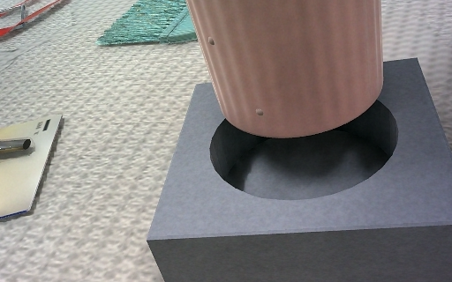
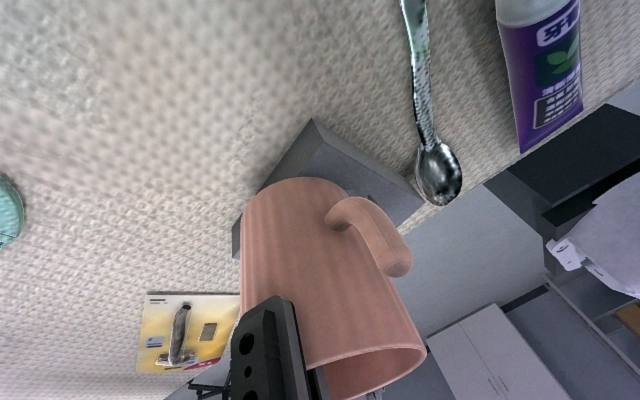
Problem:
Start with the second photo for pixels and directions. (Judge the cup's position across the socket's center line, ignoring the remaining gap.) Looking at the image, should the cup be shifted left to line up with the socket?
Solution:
No
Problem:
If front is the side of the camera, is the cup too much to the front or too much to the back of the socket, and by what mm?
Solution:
Too much to the front, 24.9 mm.
